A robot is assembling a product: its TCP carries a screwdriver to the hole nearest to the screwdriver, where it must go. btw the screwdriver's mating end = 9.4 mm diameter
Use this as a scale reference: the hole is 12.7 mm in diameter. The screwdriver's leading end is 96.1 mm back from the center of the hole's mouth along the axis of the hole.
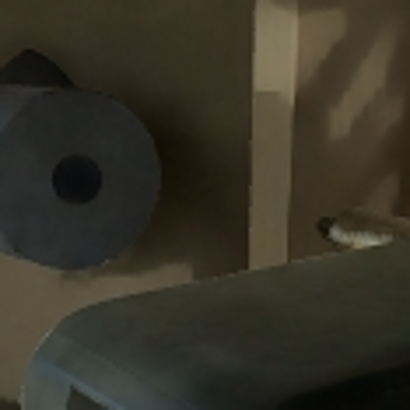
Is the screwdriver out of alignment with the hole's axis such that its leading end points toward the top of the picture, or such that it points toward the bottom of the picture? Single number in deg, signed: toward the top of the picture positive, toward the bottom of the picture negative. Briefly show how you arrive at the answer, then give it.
Leading end at (318, 223)
10 mm back along its center line: (348, 231)
If it were straight, that would be at (349, 228)
The difference has a component of 2.7 px toward the bottom of the picture
At about 5.42 px/mm, that's 2.7 / 5.42 = 0.5 mm
Its back end leans asin(0.5 / 10) = 3° that way, so its leading end points toward the top of the picture
So: +3

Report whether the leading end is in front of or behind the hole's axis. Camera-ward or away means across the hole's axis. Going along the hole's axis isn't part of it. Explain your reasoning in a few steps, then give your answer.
Leading end at (318, 223), hole at (77, 179)
Gap along the axis ≈ 96.1 mm
Pushed straight in, it lands at (98, 186)
Its miss has a component of 21.8 px away from the viewer
Scale that way ≈ 3.87 px/mm
Offset = 21.8 / 3.87 = 5.6 mm
So: behind
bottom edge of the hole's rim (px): (72, 205)
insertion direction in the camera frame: [-0.67, -0.08, 0.74]
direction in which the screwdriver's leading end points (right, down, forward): [-0.66, -0.13, 0.74]
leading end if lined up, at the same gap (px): (294, 215)
